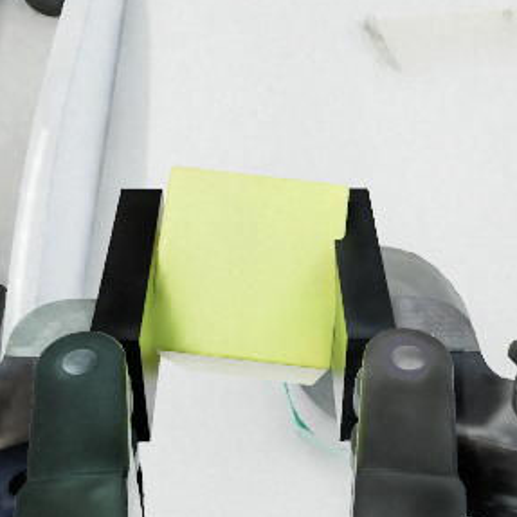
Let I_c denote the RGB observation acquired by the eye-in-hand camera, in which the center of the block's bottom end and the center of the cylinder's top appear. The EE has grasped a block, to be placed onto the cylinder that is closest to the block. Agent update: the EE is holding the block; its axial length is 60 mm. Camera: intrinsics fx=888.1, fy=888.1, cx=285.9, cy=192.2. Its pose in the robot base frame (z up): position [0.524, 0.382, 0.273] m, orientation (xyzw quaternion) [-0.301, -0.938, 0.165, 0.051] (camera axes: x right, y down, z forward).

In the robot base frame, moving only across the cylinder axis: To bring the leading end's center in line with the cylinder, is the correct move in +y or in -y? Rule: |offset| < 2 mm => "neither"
+y
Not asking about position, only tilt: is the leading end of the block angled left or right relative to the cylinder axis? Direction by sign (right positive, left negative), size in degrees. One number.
-1.0
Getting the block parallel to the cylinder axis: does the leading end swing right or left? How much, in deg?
right, 1.0°
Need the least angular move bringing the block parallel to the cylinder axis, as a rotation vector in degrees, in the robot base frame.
[5, -2, 0]
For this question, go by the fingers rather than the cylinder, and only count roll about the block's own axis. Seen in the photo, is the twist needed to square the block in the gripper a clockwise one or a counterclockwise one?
It's a counterclockwise twist.
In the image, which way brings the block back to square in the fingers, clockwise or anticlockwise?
anticlockwise
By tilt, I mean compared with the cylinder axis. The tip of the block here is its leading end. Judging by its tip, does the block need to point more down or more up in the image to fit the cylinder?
down
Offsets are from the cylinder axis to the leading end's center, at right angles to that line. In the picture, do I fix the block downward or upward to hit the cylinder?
Fix it downward in the picture.
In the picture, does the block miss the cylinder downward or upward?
It misses upward in the picture.
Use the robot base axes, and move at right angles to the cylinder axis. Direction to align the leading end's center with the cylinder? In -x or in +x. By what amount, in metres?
-x, 0.0199 m
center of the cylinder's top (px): [377, 339]
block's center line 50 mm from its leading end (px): [250, 274]
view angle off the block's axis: 7.0°
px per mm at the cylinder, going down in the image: 4.3
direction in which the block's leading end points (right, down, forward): [-0.01, 0.25, 0.97]
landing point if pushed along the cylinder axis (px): [257, 319]
